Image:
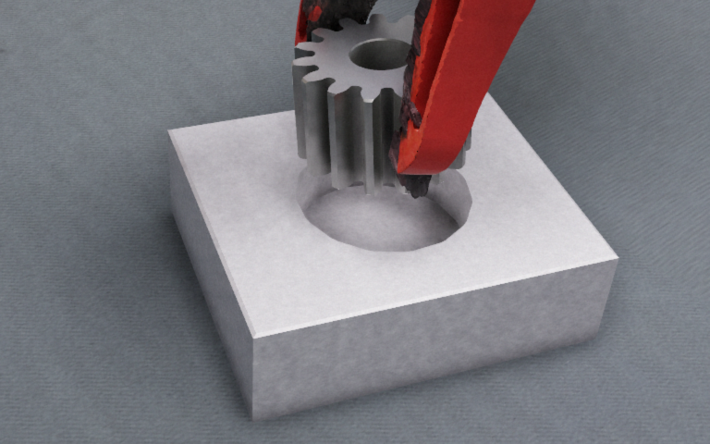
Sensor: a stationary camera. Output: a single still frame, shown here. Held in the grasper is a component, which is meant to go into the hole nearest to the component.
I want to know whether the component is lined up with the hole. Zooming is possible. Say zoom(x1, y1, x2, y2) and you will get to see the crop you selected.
zoom(230, 0, 550, 320)
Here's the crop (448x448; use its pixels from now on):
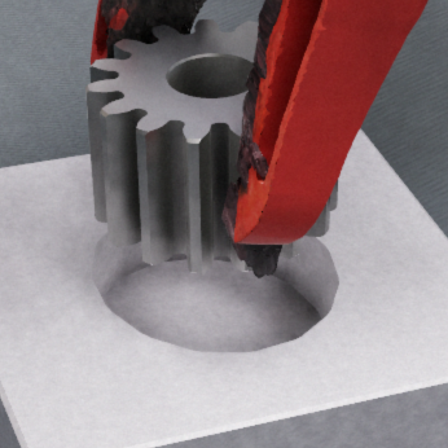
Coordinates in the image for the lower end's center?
(215, 205)
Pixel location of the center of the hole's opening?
(215, 270)
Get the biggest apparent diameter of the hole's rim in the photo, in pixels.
245 px
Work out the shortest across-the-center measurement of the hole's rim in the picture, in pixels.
154 px
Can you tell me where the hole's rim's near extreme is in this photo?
(207, 352)
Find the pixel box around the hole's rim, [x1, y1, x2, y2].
[92, 196, 337, 352]
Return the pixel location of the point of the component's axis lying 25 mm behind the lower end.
(213, 78)
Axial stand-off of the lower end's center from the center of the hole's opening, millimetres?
16 mm
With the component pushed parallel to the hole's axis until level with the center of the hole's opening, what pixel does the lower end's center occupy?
(208, 276)
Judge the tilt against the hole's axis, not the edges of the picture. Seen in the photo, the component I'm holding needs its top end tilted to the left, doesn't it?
No
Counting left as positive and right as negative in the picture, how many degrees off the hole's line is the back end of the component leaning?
6°
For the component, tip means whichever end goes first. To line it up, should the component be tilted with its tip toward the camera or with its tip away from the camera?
Tilt it 3° with its tip away from the camera.
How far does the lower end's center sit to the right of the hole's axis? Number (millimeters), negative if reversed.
-1
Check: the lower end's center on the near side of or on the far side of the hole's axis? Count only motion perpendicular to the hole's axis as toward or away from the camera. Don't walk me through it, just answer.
near side
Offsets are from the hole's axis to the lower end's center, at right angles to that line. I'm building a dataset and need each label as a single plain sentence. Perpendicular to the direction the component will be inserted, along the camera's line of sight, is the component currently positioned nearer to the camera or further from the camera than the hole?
It is positioned nearer to the camera.
